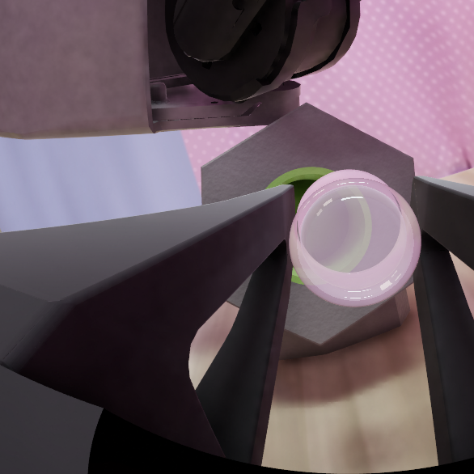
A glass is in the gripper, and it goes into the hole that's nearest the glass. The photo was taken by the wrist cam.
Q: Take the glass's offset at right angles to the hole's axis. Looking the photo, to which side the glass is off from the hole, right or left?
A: Right
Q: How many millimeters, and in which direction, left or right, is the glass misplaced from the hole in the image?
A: 11.2 mm, right
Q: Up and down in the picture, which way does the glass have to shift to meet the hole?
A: Down
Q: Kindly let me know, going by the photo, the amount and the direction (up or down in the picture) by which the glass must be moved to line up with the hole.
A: Down, 1.5 mm
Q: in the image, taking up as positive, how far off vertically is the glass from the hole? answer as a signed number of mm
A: +1.5 mm
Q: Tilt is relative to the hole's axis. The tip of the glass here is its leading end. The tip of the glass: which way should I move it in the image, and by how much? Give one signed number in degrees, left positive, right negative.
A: 8°
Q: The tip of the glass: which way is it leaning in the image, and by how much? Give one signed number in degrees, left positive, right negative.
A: -8°
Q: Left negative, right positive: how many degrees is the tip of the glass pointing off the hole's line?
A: 8°
